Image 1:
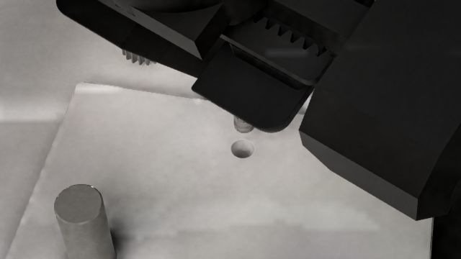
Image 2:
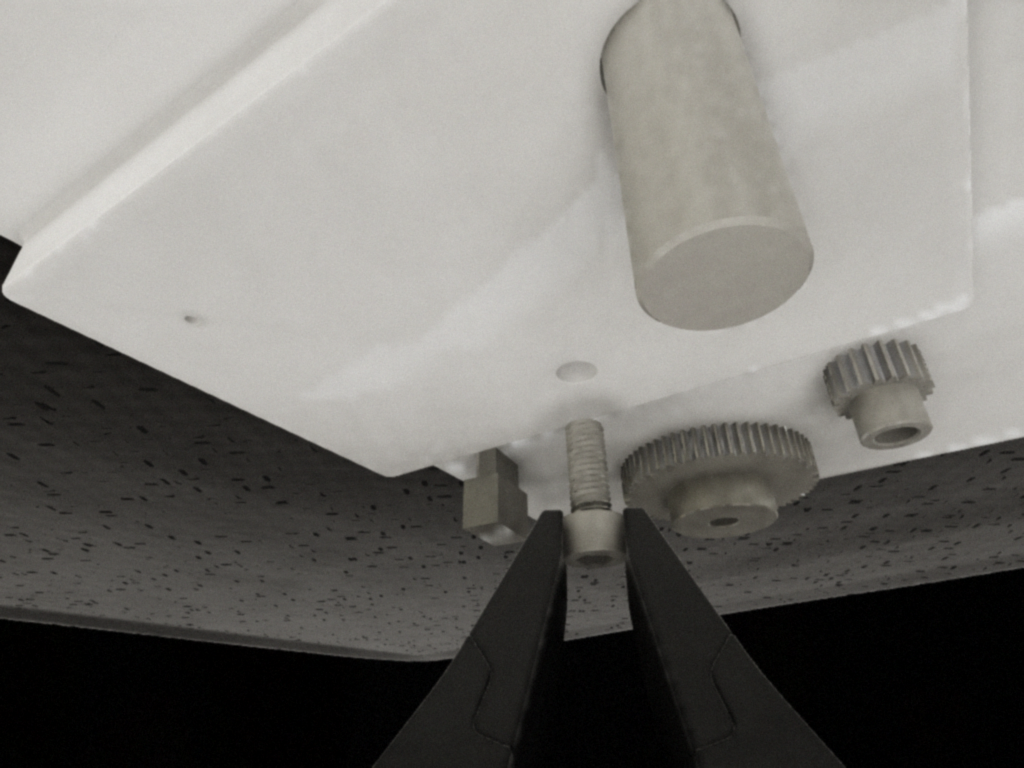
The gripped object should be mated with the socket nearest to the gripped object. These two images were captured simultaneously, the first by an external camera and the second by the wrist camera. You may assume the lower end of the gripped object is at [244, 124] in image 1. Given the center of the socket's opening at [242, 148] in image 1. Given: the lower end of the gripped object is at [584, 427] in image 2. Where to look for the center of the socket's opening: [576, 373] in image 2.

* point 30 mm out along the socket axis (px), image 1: [242, 99]
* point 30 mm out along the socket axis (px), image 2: [587, 502]
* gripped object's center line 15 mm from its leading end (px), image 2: [589, 493]
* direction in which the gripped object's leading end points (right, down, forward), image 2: [-0.02, -0.86, 0.51]
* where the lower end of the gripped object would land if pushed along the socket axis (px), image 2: [580, 377]
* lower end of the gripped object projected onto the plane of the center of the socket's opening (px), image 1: [244, 144]

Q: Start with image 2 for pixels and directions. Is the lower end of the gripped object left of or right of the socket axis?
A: right

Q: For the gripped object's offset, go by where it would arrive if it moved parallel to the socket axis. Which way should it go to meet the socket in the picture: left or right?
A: Left

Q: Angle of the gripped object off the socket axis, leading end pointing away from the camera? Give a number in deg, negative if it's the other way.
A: -0.3

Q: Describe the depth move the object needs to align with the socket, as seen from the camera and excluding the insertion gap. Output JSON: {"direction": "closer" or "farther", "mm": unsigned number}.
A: {"direction": "closer", "mm": 2}

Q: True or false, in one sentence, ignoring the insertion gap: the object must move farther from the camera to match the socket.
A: False, it must not move farther from the camera.

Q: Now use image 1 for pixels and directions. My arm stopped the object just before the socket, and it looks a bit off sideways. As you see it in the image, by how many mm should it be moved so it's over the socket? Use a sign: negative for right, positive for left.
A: +1 mm

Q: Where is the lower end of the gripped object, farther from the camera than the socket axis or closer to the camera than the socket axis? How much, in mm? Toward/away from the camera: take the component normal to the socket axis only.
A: 2 mm farther

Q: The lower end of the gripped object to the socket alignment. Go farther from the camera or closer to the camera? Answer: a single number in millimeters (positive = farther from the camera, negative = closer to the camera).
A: -2
